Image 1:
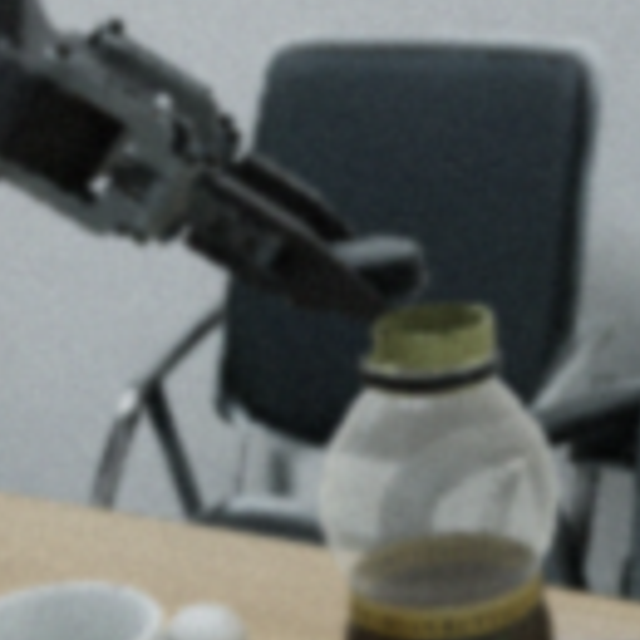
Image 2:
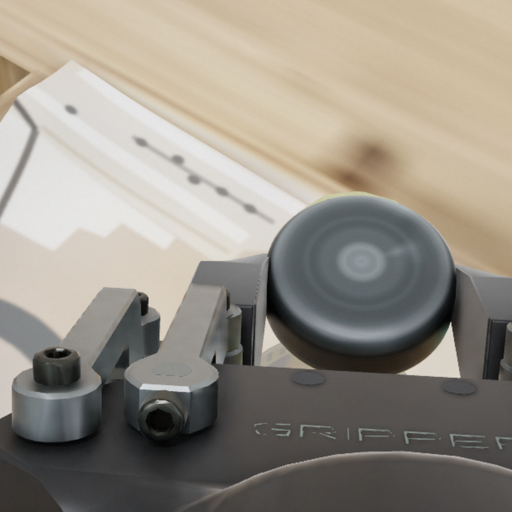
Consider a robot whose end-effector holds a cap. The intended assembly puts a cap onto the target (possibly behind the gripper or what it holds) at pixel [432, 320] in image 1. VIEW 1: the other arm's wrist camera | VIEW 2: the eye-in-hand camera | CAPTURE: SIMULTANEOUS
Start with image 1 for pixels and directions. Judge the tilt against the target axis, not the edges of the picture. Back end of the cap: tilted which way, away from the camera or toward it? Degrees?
Away from the camera, 4°
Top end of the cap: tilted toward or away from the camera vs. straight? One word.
away
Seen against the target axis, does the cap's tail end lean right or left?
left
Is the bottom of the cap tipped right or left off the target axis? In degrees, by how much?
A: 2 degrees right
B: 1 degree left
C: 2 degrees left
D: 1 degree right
A
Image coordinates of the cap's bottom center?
(357, 294)
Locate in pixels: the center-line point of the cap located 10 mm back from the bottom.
(353, 261)
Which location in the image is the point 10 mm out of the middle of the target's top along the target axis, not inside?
(431, 287)
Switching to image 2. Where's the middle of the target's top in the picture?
(360, 246)
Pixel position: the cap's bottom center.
(357, 297)
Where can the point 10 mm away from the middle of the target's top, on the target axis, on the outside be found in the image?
(365, 219)
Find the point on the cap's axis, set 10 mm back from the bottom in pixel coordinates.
(360, 271)
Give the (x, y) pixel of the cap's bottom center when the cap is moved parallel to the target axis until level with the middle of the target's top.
(352, 321)
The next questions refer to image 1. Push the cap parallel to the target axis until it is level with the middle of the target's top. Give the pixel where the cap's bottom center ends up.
(358, 323)
